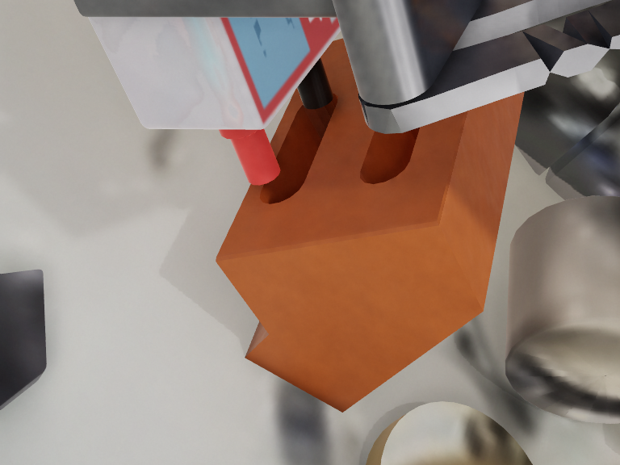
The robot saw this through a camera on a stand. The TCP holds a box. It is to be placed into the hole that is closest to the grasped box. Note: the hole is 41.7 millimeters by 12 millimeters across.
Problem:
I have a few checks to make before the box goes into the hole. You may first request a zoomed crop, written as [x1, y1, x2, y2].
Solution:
[120, 0, 410, 290]
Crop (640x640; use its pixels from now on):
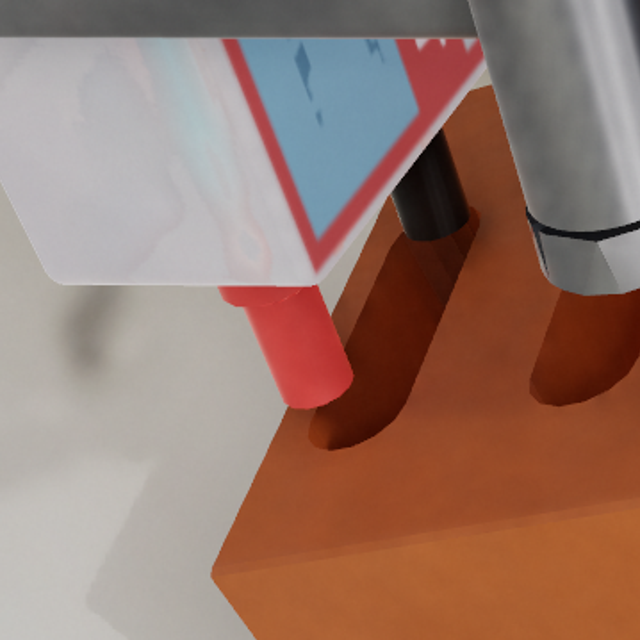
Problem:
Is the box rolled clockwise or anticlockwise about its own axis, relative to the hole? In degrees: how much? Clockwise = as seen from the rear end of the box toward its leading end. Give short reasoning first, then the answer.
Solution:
Across its leading end, its midline runs from [349, 299] to [411, 300]
Matched to the hole, that would run from [347, 303] to [413, 296]
So it's rolled about 9° clockwise
Final answer: 9° clockwise
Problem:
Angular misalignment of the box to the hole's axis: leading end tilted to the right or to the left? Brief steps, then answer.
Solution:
Leading end at [380, 300]
30 mm back along its center line: [286, 56]
If it were straight, that would be at [244, 72]
The difference has a component of 44.9 px to the right
At about 9.99 px/mm, that's 44.9 / 9.99 = 4.5 mm
Its rear end leans asin(4.5 / 30) = 9° that way, so its leading end points to the left
Final answer: Left
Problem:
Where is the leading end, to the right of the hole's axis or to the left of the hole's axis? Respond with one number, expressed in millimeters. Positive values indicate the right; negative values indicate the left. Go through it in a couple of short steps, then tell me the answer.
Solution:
Leading end at [380, 300], hole at [397, 320]
Gap along the axis ≈ 3.4 mm
Pushed straight in, it lands at [394, 323]
Its miss has a component of 4.5 px to the left
Scale that way ≈ 9.11 px/mm
Offset = 4.5 / 9.11 = 0.5 mm
Final answer: -0.5
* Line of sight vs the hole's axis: 61°
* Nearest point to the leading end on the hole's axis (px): [383, 297]
